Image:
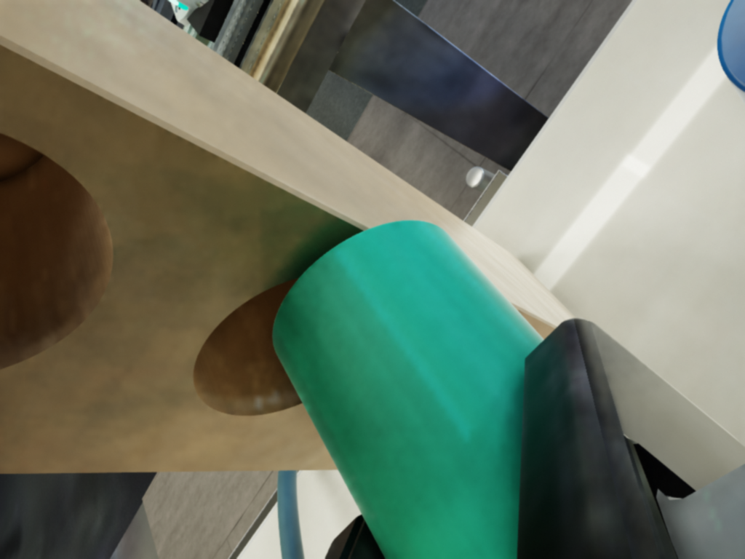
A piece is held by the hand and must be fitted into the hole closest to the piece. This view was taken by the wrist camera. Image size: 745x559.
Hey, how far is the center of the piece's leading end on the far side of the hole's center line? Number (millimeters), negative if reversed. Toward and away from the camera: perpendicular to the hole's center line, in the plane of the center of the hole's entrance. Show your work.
Leading end at (366, 299), hole at (295, 350)
Gap along the axis ≈ 2.9 mm
Pushed straight in, it lands at (357, 286)
Its miss has a component of 22.6 px nearer to the camera
Scale that way ≈ 3.91 px/mm
Offset = 22.6 / 3.91 = 5.8 mm
=> -5.8
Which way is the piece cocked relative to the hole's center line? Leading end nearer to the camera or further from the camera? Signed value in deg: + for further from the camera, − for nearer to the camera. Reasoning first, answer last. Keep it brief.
If it were straight, the piece would be seen about 55° from end-on
It's seen about 58° from end-on
Its tail end leans 58 - 55 = 3° further from the camera, so its leading end points nearer to the camera
=> -3
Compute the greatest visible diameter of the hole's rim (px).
207
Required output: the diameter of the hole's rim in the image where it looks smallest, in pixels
117
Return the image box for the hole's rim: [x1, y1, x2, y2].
[193, 273, 384, 415]
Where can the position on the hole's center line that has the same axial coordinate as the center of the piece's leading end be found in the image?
(303, 364)
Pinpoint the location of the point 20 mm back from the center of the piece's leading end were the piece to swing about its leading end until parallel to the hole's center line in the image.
(442, 410)
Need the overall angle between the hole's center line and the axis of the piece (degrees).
3
